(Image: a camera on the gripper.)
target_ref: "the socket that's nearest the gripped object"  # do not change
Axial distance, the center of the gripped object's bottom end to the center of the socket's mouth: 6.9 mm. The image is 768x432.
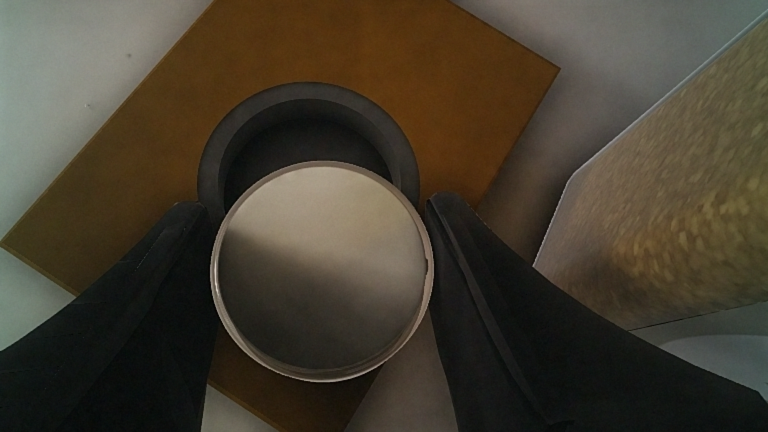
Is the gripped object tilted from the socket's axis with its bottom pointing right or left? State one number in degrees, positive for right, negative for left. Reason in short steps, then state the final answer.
Bottom at (325, 279)
10 mm back along its center line: (324, 270)
If it were straight, that would be at (327, 269)
The difference has a component of 3.4 px left
At about 5.49 px/mm, that's 3.4 / 5.49 = 0.6 mm
Its upper end leans asin(0.6 / 10) = 3° that way, so its bottom points right
=> 3
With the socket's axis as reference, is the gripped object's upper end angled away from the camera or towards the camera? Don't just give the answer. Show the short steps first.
If it were straight, the gripped object would be seen about 11° from end-on
It's seen about 10° from end-on
Its upper end leans 11 - 10 = 1° towards the camera, so its bottom points away from the camera
=> Towards
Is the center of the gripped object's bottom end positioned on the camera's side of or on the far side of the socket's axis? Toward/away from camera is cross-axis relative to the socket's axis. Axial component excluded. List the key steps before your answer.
Bottom at (325, 279), socket at (311, 180)
Gap along the axis ≈ 6.9 mm
Pushed straight in, it lands at (324, 286)
Its miss has a component of 104.0 px towards the camera
Scale that way ≈ 4.5 px/mm
Offset = 104.0 / 4.5 = 23.1 mm
=> Camera's side
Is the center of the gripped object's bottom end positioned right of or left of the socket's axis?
Right
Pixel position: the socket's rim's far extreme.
(318, 99)
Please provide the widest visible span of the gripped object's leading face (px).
200 px
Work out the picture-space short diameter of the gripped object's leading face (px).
195 px
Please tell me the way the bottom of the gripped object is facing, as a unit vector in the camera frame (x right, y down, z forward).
[-0.06, 0.27, 0.96]
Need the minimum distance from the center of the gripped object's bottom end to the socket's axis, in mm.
23.6 mm
